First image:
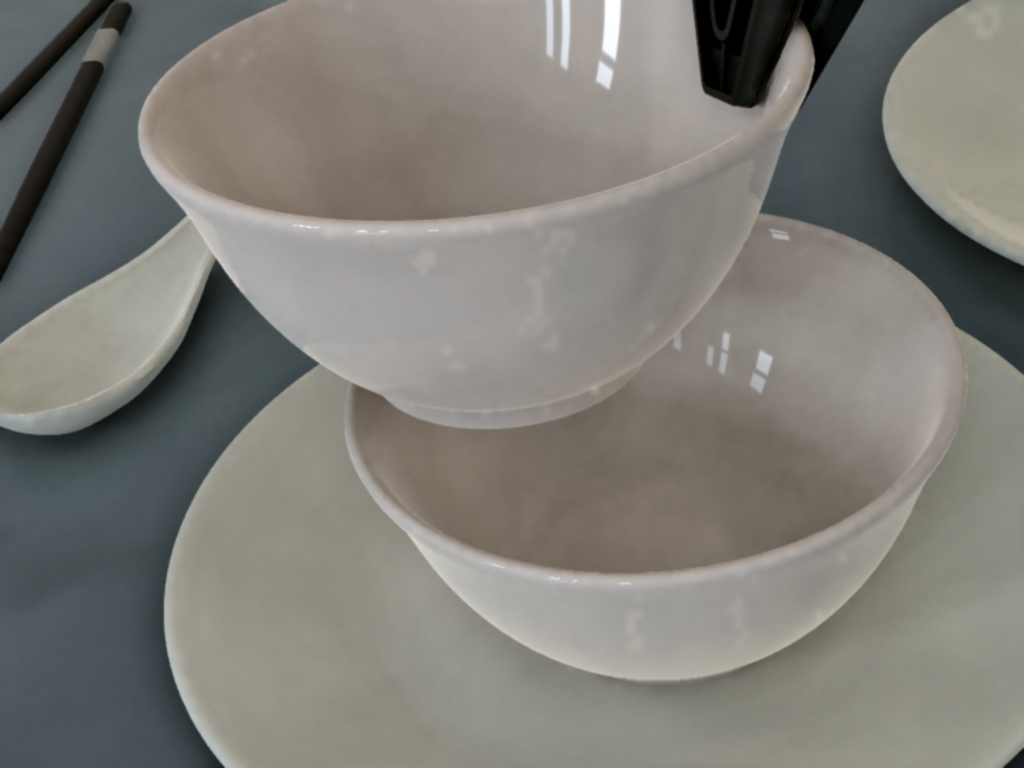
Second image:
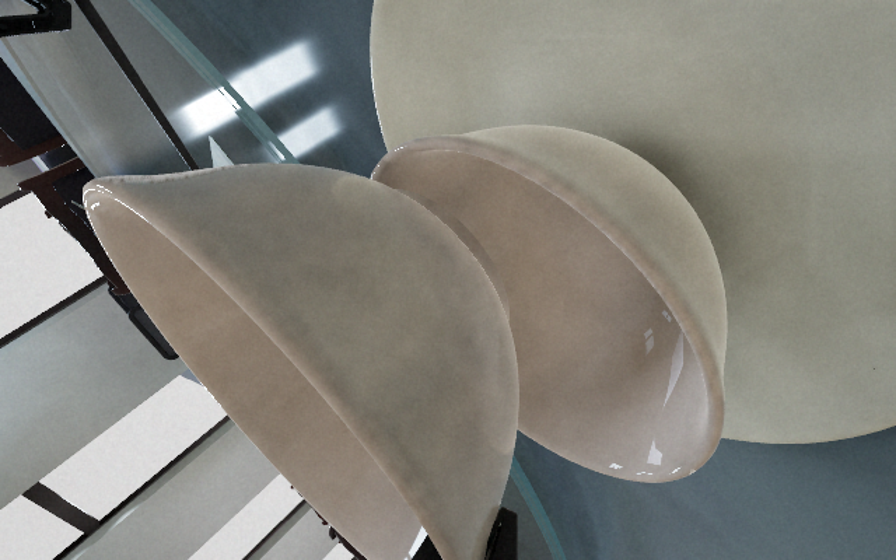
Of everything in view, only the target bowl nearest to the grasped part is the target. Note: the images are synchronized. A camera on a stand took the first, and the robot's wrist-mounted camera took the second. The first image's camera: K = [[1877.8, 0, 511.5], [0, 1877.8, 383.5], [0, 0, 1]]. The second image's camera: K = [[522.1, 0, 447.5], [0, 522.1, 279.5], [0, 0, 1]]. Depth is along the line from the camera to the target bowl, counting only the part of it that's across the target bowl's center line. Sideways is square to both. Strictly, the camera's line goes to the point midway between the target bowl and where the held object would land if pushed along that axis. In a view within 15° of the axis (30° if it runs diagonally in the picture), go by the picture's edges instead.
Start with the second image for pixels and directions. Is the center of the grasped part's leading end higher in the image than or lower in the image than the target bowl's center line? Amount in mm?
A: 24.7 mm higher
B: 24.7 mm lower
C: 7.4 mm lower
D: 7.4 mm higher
A
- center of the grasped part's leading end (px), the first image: (510, 352)
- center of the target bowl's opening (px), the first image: (649, 370)
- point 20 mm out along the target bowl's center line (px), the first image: (639, 278)
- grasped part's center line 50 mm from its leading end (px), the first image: (476, 96)
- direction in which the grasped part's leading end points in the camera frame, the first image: [0.11, 0.84, 0.53]
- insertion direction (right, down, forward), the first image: [0.13, 0.79, 0.59]
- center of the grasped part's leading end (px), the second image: (432, 272)
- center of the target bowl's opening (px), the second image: (507, 328)
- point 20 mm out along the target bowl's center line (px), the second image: (458, 378)
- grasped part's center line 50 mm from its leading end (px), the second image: (281, 402)
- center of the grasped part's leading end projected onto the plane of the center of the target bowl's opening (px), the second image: (446, 260)
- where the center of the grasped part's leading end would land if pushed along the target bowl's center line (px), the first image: (513, 375)
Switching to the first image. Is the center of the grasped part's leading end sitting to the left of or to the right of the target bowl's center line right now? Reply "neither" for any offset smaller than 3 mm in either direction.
left
